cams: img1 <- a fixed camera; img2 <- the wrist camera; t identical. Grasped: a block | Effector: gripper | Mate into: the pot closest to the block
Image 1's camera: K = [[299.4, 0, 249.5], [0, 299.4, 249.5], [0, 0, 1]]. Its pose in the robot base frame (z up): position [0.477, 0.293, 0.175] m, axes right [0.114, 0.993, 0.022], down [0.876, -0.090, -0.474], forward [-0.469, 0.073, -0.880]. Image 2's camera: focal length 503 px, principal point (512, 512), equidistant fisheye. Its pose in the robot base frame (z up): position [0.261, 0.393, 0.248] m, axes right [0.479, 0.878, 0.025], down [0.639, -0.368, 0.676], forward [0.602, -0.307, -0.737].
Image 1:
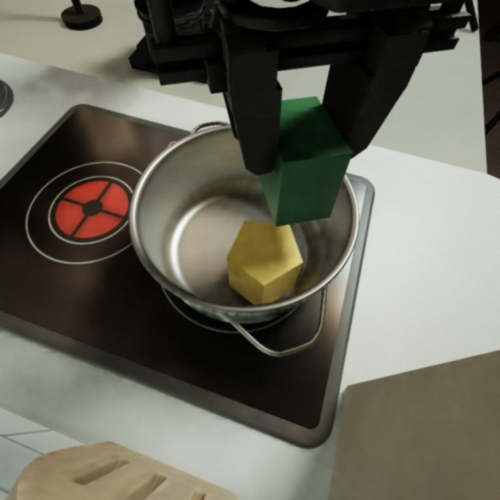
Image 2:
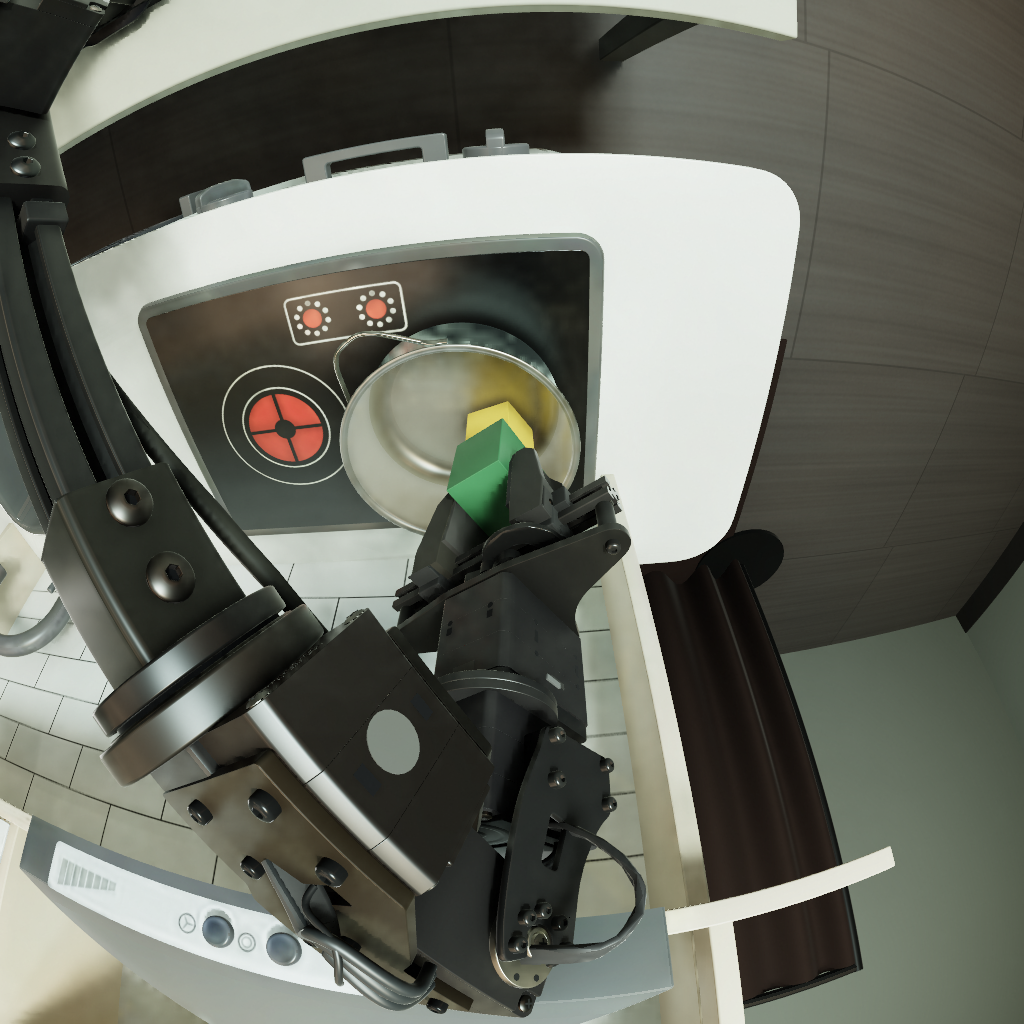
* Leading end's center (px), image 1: (290, 192)
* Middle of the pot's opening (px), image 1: (244, 201)
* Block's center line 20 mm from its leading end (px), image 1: (296, 159)
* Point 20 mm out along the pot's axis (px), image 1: (244, 175)
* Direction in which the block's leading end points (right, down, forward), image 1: [-0.01, 0.56, 0.83]
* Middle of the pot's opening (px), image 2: (458, 457)
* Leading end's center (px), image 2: (503, 461)
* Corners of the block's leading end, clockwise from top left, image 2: (456, 445), (502, 417), (549, 477), (504, 502)
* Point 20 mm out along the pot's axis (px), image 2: (456, 482)
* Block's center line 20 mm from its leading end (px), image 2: (501, 486)
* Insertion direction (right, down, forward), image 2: [-0.03, -0.68, 0.74]
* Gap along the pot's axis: 11.9 mm
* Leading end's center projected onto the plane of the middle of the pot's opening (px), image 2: (503, 447)
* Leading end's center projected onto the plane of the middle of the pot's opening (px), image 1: (287, 207)
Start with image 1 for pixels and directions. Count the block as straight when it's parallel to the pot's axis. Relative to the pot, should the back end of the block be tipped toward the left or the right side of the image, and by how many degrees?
Toward the right side, 2 degrees
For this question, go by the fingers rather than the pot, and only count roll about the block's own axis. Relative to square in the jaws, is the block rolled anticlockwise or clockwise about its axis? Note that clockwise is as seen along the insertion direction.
Clockwise
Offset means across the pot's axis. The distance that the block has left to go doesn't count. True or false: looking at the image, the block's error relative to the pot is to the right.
True
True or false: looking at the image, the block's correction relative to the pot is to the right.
False
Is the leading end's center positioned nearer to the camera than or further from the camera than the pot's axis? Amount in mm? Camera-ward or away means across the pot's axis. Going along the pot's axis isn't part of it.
Nearer, 0.6 mm
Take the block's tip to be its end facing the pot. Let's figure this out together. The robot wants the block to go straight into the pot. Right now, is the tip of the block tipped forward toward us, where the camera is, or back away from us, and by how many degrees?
Forward toward us, 6 degrees.
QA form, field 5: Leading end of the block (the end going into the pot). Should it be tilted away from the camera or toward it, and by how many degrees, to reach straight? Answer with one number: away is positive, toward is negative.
6°
